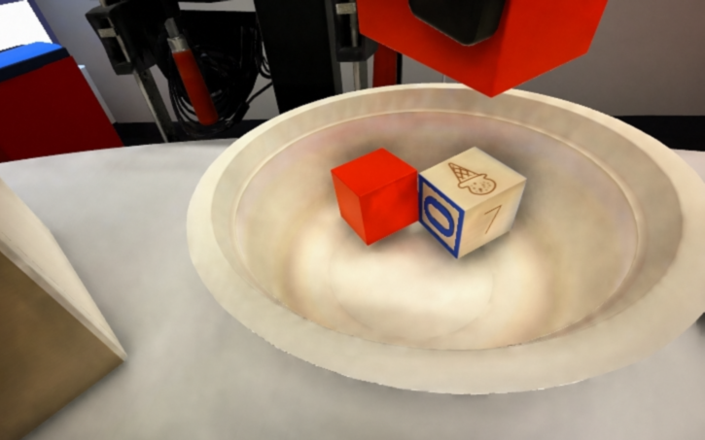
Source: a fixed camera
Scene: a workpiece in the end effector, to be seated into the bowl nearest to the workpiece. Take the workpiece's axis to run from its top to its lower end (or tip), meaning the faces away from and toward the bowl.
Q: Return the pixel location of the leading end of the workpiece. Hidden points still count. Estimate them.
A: (453, 42)
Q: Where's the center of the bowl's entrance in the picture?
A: (412, 160)
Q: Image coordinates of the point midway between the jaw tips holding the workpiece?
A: (505, 2)
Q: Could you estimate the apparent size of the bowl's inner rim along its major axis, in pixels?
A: 471
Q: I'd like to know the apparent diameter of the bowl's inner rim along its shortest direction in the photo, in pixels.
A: 260
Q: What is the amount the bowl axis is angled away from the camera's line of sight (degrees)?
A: 60
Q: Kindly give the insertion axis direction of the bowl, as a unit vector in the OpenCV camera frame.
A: [0.12, 0.74, 0.66]
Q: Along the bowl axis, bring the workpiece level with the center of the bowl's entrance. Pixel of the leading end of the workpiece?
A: (441, 150)
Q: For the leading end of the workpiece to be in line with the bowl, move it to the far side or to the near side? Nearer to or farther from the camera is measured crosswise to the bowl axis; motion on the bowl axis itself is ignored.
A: Near side
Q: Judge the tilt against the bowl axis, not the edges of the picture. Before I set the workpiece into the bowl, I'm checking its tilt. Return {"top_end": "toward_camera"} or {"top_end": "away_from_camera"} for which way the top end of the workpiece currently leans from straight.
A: {"top_end": "toward_camera"}
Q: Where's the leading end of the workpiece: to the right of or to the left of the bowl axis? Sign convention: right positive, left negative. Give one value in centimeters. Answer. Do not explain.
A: 0.92
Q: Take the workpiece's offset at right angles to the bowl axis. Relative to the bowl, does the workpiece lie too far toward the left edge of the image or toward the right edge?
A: It lies too far toward the right edge.
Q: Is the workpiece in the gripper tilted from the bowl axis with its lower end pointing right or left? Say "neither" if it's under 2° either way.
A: neither
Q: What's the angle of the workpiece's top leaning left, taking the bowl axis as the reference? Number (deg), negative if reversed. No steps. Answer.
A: 1
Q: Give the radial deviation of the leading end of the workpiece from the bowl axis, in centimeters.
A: 1.17
